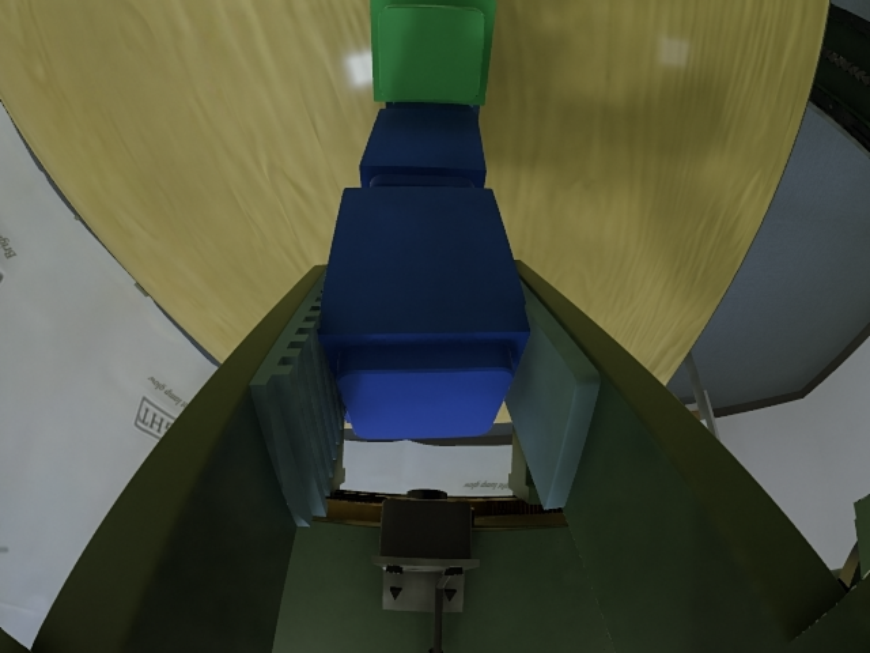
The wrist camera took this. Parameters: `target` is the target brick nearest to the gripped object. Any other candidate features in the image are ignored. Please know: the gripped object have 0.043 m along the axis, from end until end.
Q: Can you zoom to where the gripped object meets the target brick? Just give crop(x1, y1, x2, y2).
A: crop(240, 130, 680, 570)
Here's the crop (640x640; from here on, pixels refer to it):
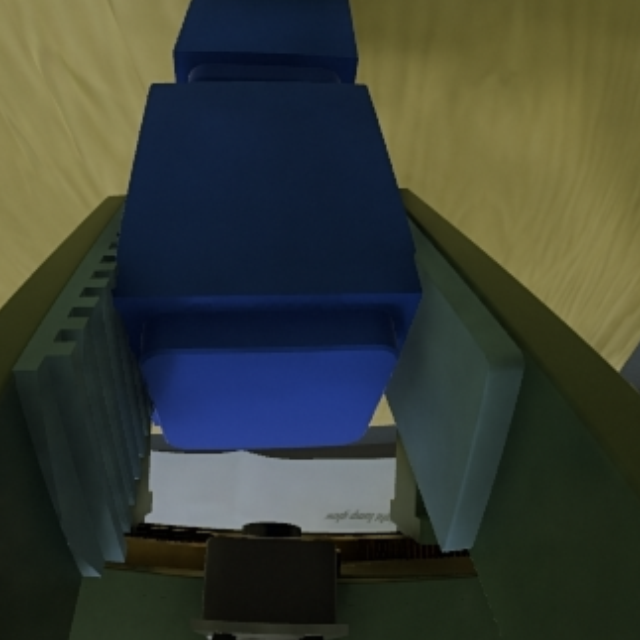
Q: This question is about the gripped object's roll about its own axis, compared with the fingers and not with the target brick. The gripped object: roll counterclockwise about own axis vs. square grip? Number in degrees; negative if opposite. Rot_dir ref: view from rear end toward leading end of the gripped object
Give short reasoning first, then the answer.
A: Across its leading end, its midline runs from (159, 164) to (353, 164)
Square in the fingers, that would run from (160, 166) to (353, 162)
So it's rolled about 1° clockwise
Answer: -1
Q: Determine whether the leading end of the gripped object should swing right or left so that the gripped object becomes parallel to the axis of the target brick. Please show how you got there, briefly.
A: Leading end at (257, 163)
30 mm back along its center line: (263, 315)
If it were straight, that would be at (245, 319)
The difference has a component of 17.8 px right
At about 7.71 px/mm, that's 17.8 / 7.71 = 2.3 mm
Its rear end leans asin(2.3 / 30) = 4° that way, so its leading end points left
Answer: Right
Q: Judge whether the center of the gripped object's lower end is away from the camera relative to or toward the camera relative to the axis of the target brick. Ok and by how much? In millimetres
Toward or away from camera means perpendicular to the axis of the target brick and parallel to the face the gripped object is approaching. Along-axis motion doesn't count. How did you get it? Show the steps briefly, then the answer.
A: Leading end at (257, 163), target brick at (262, 140)
Gap along the axis ≈ 10.6 mm
Pushed straight on, it lands at (260, 123)
Its miss has a component of 16.7 px toward the camera
Scale that way ≈ 4.27 px/mm
Offset = 16.7 / 4.27 = 3.9 mm
Answer: Toward, 3.9 mm
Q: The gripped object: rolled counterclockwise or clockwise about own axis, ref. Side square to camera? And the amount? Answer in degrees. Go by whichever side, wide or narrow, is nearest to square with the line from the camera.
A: Clockwise, 3 degrees
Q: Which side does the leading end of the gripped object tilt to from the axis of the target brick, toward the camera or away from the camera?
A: Away
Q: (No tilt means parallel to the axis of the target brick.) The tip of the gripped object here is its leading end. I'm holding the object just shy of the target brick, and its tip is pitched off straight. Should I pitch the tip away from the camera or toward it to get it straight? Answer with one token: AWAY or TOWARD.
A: TOWARD
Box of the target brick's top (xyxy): [182, 77, 345, 195]
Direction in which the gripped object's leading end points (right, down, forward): [-0.06, -0.79, 0.60]
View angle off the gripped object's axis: 40 degrees
